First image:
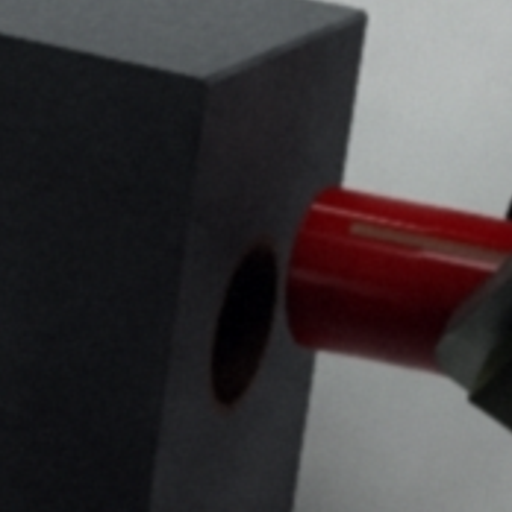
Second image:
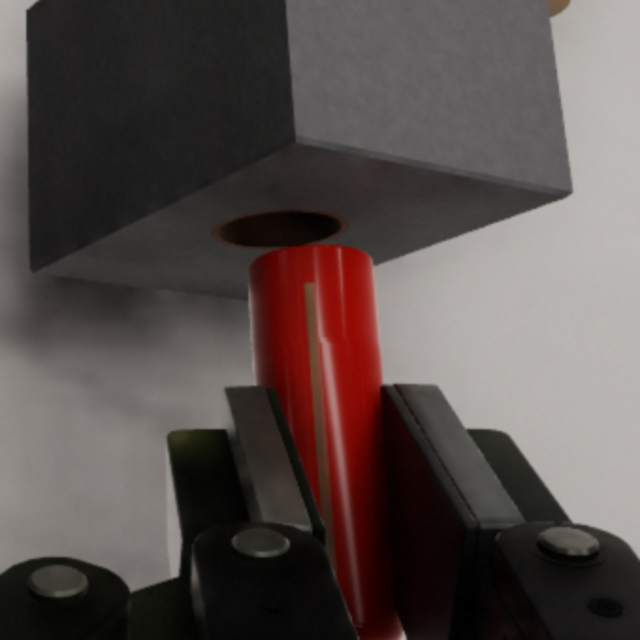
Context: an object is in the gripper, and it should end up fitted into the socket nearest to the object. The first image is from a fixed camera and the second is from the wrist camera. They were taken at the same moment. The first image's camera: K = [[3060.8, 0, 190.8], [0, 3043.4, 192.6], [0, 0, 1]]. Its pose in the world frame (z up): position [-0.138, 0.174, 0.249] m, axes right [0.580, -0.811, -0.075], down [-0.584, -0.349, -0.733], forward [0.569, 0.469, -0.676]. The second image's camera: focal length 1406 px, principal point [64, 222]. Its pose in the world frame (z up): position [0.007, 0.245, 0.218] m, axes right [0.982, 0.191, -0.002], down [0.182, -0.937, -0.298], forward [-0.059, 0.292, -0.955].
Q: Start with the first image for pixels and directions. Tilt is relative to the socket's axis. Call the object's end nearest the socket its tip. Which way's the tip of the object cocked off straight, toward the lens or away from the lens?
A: Away

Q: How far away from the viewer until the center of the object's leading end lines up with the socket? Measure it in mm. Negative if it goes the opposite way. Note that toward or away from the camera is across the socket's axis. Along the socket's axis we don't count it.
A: +4

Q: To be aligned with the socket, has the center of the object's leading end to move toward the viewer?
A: no
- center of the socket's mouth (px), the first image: [245, 324]
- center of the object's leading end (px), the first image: [316, 266]
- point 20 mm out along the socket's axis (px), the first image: [441, 373]
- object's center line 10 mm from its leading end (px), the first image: [416, 286]
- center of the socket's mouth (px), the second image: [279, 230]
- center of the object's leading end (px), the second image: [309, 264]
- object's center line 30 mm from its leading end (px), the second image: [327, 506]
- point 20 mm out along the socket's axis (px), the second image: [289, 380]
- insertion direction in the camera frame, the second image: [-0.02, -0.95, 0.30]
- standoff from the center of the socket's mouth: 7 mm
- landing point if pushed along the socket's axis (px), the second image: [305, 211]
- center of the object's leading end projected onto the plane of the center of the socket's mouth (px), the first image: [248, 250]

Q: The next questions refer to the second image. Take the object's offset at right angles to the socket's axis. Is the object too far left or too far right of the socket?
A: right

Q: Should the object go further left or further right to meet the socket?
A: left

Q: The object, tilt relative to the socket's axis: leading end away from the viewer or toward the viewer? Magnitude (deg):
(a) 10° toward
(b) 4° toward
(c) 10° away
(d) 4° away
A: d

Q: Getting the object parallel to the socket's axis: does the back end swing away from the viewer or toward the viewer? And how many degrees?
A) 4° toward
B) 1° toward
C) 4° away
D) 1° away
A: C
